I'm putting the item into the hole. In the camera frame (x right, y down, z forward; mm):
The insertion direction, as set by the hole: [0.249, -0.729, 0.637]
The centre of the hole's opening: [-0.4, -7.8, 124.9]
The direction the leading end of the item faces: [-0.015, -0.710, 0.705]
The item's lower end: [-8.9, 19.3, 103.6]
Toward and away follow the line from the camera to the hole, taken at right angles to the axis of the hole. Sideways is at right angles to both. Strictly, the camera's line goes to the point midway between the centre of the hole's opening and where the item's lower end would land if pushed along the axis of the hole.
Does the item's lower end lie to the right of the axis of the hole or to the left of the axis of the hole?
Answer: Right
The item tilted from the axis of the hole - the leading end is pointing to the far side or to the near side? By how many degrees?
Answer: 7 degrees to the far side
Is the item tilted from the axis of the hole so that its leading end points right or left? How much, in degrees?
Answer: 14 degrees left
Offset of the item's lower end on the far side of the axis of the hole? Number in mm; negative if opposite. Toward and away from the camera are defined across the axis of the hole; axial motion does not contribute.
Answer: 2
